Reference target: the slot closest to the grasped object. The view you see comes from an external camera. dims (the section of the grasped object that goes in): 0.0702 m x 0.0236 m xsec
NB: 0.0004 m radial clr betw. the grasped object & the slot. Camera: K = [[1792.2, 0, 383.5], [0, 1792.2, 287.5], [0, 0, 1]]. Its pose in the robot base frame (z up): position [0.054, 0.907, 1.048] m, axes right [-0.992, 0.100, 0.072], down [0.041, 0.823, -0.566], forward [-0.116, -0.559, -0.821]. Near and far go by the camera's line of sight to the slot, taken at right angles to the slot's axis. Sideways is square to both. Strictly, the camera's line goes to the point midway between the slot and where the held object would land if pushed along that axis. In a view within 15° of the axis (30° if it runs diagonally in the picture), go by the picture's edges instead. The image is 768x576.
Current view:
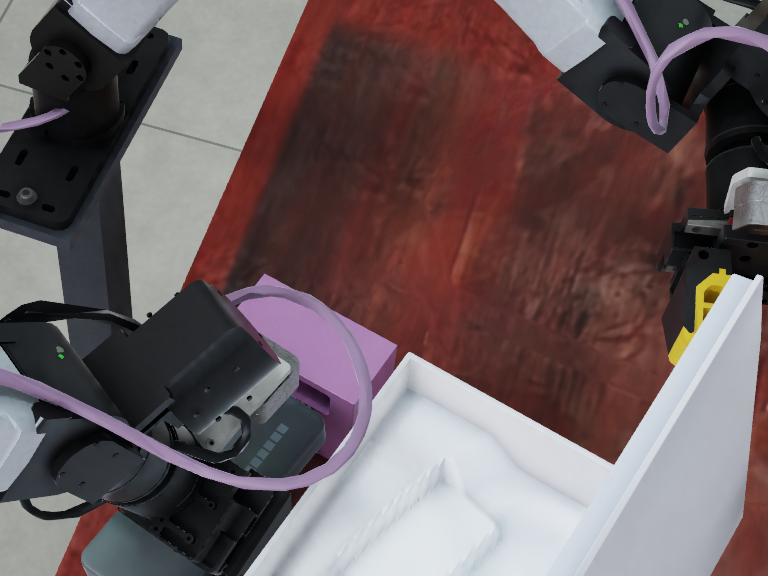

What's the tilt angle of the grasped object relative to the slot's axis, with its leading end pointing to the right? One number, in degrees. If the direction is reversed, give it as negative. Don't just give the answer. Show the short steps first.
Leading end at (287, 398)
50 mm back along its center line: (239, 456)
If it were straight, that would be at (244, 455)
The difference has a component of 4.1 px to the left
At about 1.58 px/mm, that's 4.1 / 1.58 = 2.6 mm
Its tail end leans asin(2.6 / 50) = 3° that way, so its leading end points to the right
So: 3

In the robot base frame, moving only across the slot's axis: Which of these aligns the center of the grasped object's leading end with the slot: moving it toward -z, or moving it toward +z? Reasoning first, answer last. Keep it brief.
Move to the right ≈ -9.4 mm, along [-0.77, 0.57, -0.29]
Move further from the camera ≈ -2.3 mm, along [0.23, -0.17, -0.96]
z: -9.4 × -0.29 + -2.3 × -0.96 = 4.9 mm
So: +z

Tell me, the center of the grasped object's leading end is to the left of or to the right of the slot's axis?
Right

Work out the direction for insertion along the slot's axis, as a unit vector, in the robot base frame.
[-0.59, -0.80, 0.00]

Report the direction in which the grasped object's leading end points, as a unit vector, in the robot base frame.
[-0.66, -0.74, 0.12]

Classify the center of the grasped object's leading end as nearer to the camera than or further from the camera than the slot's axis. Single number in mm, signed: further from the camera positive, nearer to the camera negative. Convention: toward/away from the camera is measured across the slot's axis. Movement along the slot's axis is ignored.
2.3

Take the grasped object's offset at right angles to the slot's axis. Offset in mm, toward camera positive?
-2.3 mm

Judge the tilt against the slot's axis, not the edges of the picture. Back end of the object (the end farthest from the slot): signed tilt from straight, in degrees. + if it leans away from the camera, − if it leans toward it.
8°

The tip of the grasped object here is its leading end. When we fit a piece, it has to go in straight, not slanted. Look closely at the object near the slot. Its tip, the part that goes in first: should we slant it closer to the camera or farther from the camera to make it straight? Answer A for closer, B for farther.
B

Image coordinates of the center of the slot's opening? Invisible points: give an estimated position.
(282, 380)

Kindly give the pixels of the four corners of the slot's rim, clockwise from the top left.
(236, 345), (330, 396), (328, 416), (236, 365)

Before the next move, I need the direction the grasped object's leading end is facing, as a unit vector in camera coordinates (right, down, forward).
[0.59, -0.71, 0.39]

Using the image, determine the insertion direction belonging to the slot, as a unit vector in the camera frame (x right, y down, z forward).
[0.51, -0.69, 0.52]

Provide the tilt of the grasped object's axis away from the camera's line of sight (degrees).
72°

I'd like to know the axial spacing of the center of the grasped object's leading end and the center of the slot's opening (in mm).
7.2 mm

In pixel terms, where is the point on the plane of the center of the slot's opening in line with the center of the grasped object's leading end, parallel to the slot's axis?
(293, 390)
